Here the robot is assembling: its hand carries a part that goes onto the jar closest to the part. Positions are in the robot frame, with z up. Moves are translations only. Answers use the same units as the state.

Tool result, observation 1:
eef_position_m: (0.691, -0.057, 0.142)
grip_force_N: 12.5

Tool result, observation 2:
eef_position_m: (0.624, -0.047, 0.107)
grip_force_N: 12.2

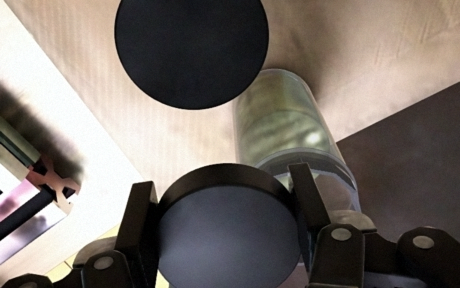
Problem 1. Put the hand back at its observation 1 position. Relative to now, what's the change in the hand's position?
(0.067, -0.010, 0.035)
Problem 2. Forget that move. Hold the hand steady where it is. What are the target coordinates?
(0.624, -0.047, 0.107)
